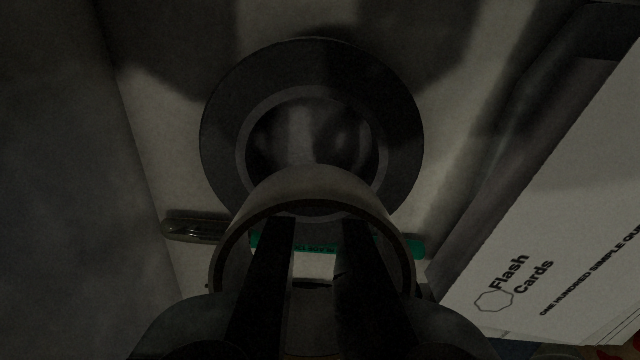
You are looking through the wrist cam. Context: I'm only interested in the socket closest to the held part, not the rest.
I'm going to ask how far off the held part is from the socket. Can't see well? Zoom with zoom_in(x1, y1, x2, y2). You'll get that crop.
zoom_in(140, 20, 470, 350)
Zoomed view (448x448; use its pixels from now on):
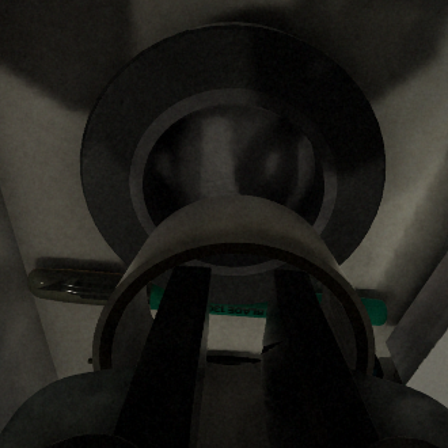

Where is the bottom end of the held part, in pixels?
(235, 292)

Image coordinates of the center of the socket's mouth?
(233, 195)

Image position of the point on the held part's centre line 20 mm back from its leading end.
(235, 354)

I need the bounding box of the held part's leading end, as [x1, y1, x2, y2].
[132, 195, 335, 374]

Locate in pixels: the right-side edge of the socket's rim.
(323, 198)

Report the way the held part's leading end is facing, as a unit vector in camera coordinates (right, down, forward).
[-0.03, -0.31, 0.95]

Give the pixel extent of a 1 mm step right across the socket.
3.7

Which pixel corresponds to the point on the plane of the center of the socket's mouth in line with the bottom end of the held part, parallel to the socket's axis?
(236, 229)

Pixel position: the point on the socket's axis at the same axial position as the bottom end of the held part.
(231, 254)

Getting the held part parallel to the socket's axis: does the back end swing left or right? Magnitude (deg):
left, 1°

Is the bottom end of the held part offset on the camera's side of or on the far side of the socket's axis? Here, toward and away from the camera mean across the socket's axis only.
far side

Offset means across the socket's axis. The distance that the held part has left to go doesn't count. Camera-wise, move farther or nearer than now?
Nearer

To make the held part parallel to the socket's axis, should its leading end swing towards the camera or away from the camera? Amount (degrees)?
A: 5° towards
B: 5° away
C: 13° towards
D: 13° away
C

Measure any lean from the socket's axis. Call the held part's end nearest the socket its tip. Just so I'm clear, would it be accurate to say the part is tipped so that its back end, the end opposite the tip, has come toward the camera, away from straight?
Yes
